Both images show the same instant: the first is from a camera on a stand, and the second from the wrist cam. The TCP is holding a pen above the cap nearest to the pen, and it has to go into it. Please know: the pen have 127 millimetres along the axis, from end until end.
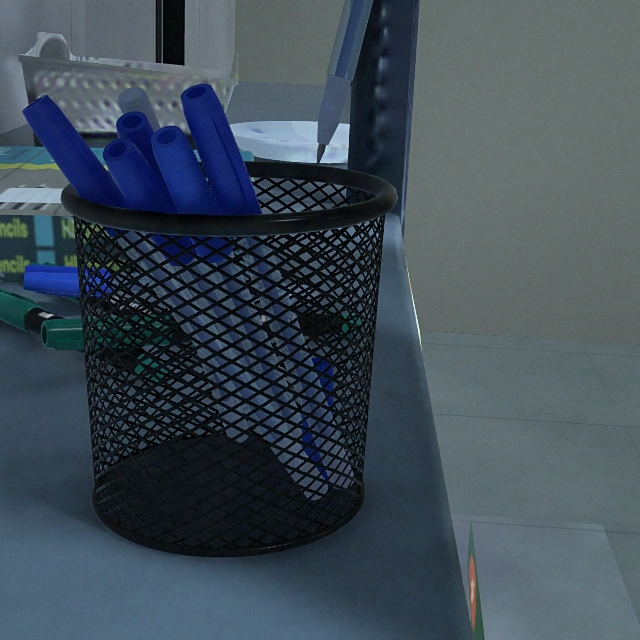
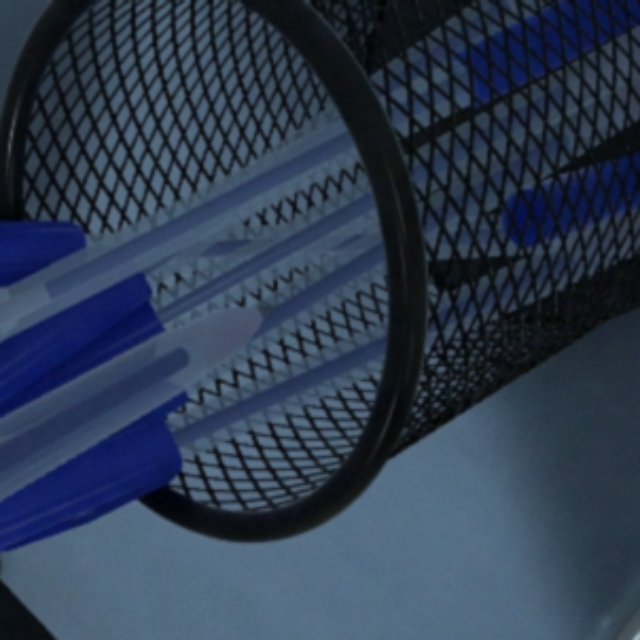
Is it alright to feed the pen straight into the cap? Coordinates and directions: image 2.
Not yet. Swing the pen's back end 5 degrees up in the image and 15 degrees farther from the camera, pivoting on its leading end. Then guide it straight in.
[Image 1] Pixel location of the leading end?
(317, 164)
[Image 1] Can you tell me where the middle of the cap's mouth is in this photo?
(317, 361)
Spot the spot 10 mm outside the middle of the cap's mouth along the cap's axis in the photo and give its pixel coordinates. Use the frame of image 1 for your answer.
(318, 329)
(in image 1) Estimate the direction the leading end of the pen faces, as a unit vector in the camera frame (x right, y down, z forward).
[-0.25, 0.96, 0.16]
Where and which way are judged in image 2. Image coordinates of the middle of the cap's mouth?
(525, 218)
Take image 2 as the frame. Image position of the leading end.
(272, 305)
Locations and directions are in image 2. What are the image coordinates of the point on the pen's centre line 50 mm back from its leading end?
(63, 423)
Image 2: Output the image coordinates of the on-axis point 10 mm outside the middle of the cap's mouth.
(488, 231)
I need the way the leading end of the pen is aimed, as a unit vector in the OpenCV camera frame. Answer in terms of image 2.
[0.57, -0.37, 0.73]
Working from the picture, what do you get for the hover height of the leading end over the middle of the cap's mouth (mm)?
58.8 mm
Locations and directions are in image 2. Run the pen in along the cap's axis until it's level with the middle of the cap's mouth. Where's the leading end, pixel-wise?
(521, 217)
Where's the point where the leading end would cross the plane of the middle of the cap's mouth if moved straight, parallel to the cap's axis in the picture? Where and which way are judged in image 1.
(315, 362)
